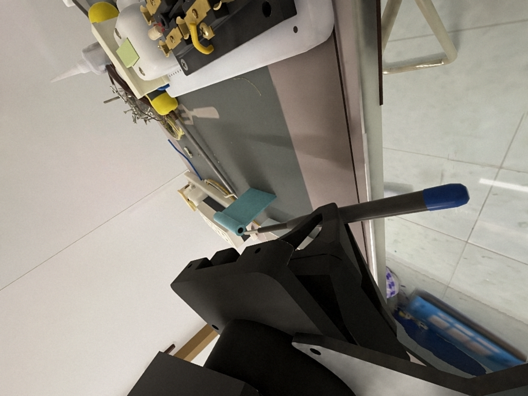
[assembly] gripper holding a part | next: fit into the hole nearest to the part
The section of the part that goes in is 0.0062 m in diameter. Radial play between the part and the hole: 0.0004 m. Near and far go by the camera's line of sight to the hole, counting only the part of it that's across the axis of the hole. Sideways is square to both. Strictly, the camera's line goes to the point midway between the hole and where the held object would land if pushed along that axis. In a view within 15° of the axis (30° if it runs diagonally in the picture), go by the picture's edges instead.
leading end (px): (244, 233)
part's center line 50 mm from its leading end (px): (273, 228)
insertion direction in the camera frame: [-0.59, -0.20, 0.78]
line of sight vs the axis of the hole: 37°
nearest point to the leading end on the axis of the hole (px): (242, 231)
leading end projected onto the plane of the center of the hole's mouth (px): (242, 232)
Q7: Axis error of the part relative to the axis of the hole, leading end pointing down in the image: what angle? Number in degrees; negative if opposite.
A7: 22
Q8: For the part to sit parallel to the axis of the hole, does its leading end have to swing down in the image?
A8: no
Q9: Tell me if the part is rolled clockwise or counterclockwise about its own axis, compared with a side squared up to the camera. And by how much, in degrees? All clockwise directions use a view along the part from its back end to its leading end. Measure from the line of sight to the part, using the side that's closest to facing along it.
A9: Unclear from this view: probably between 4° counterclockwise and 56° counterclockwise. I'd look again from closer, or from another side.
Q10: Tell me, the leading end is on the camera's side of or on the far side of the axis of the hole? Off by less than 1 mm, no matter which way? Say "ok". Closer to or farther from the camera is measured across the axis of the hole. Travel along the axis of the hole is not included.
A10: far side
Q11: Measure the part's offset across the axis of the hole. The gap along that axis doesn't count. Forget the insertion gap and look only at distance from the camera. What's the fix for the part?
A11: Move it toward the camera.
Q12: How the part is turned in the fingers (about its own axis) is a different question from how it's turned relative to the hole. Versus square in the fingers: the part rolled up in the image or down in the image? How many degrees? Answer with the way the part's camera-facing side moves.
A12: Hard to tell from this view: probably between 12° up and 41° down. I'd look again from closer, or from another side.
